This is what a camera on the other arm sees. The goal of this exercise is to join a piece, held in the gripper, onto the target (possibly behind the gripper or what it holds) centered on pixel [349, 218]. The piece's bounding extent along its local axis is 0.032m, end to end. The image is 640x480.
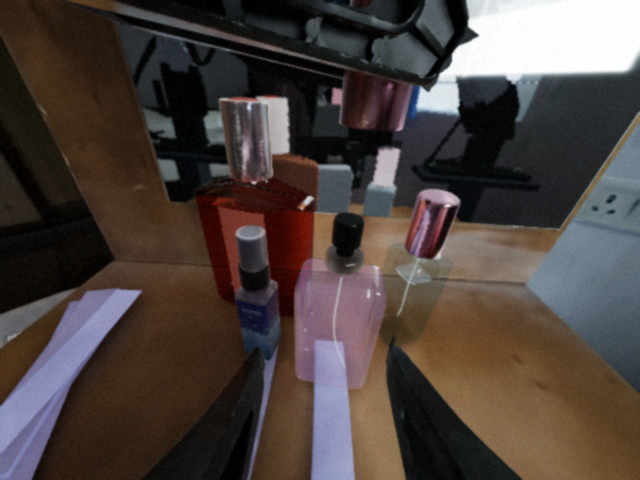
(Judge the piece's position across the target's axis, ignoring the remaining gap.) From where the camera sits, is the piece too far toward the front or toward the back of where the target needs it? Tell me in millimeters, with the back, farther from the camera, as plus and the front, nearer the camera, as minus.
+1.6 mm
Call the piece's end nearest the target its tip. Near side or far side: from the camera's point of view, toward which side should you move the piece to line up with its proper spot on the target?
Near side
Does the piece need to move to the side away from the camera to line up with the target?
No
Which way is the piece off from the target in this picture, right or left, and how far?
Right, 2.6 mm
